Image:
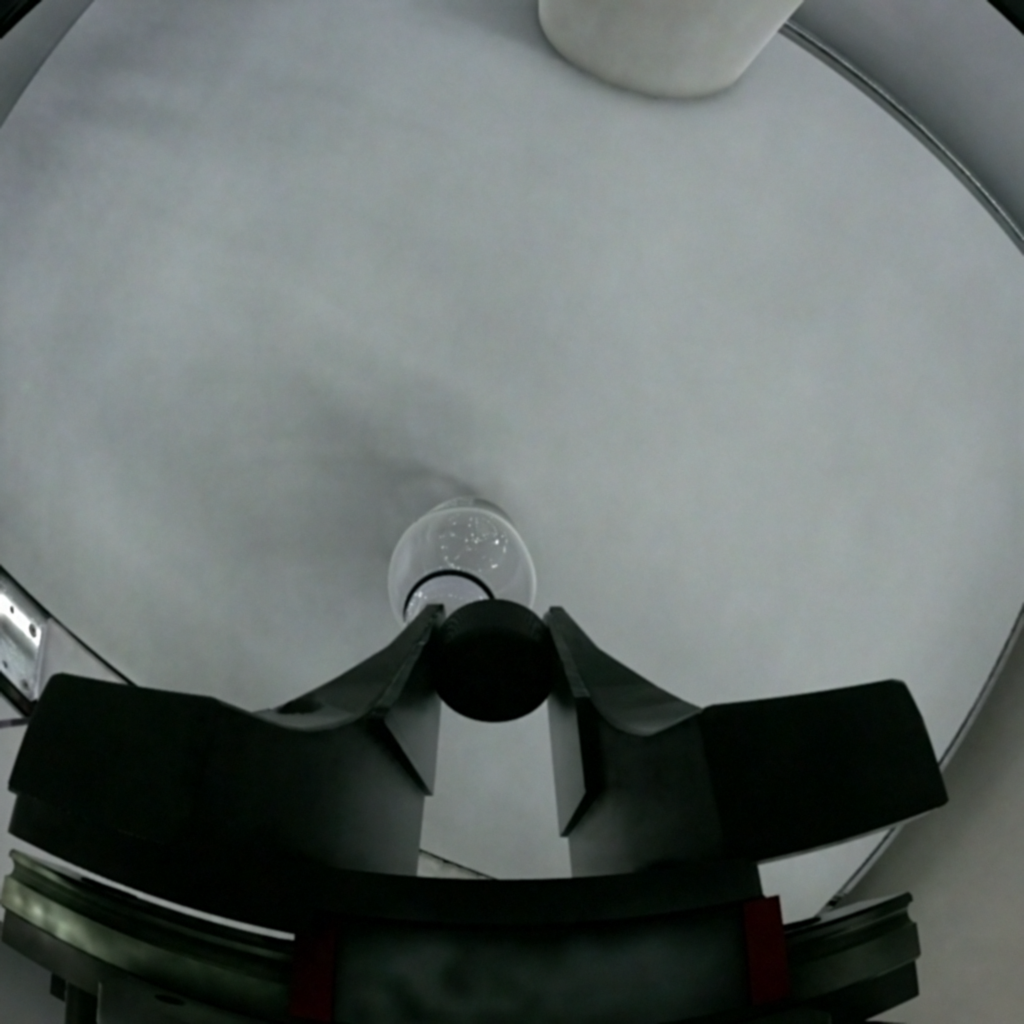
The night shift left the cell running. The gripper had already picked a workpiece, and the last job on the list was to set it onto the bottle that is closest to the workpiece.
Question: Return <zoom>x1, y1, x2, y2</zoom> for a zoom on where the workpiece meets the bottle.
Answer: <zoom>400, 500, 710, 810</zoom>
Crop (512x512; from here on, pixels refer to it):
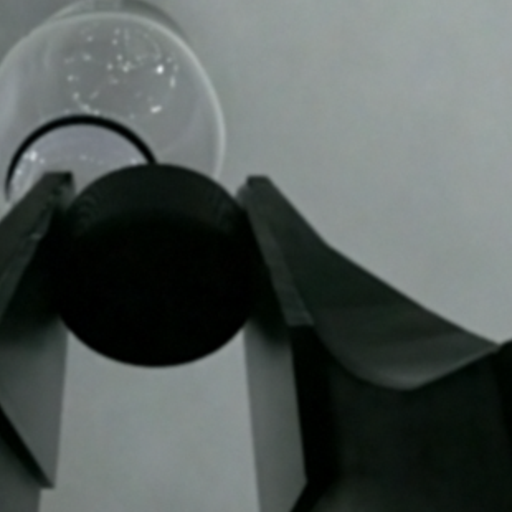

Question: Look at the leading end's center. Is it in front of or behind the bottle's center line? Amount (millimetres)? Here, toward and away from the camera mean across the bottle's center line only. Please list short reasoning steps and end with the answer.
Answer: Leading end at (155, 243), bottle at (77, 218)
Gap along the axis ≈ 16.6 mm
Pushed straight on, it lands at (155, 209)
Its miss has a component of 20.2 px toward the viewer
Scale that way ≈ 5.33 px/mm
Offset = 20.2 / 5.33 = 3.8 mm
So: 3.8 mm in front

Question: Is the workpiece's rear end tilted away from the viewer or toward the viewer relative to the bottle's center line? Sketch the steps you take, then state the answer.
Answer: If it were straight, the workpiece would be seen about 21° from end-on
It's seen about 35° from end-on
Its rear end leans 35 - 21 = 14° away from the viewer, so its leading end points toward the viewer
So: away
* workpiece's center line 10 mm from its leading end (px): (154, 282)
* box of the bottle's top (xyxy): [9, 151, 147, 282]
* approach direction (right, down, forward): [-0.03, -0.11, 0.99]
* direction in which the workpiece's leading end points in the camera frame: [-0.01, -0.36, 0.93]
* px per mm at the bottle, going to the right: 5.7
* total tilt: 14°
